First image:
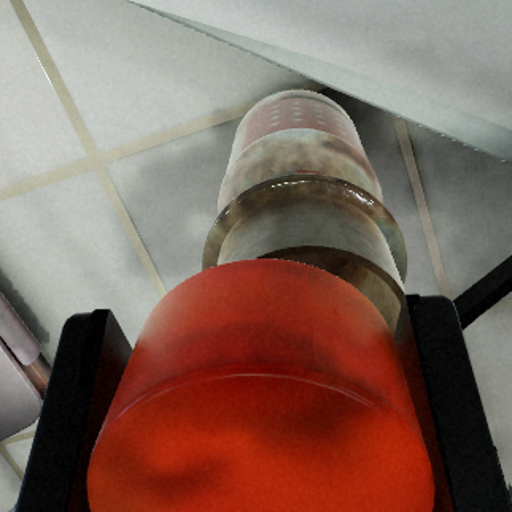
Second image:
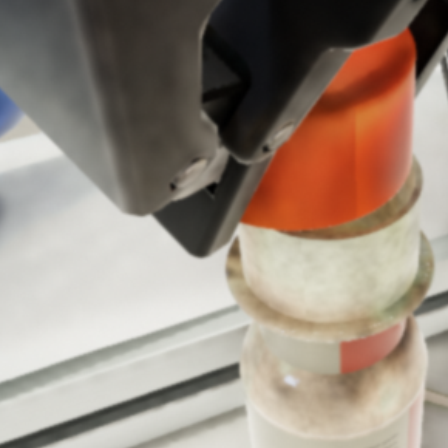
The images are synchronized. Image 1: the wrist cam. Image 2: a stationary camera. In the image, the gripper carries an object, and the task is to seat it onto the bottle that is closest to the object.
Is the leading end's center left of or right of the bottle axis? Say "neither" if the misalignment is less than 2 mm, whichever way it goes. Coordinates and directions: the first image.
Left

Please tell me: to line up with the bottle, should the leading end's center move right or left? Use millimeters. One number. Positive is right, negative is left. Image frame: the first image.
+7.4

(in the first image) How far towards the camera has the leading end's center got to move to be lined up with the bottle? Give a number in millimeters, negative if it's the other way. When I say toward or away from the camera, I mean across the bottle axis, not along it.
-0.5
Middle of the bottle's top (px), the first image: (309, 338)
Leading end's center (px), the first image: (266, 372)
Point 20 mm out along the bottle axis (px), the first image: (314, 425)
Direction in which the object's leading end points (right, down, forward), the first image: [0.02, -0.38, 0.92]
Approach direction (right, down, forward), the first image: [0.02, -0.39, 0.92]
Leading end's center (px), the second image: (298, 155)
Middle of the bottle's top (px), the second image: (328, 176)
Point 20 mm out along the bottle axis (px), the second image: (325, 92)
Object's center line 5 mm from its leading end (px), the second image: (297, 134)
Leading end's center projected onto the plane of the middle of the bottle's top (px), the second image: (301, 192)
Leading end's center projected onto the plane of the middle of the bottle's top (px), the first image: (267, 337)
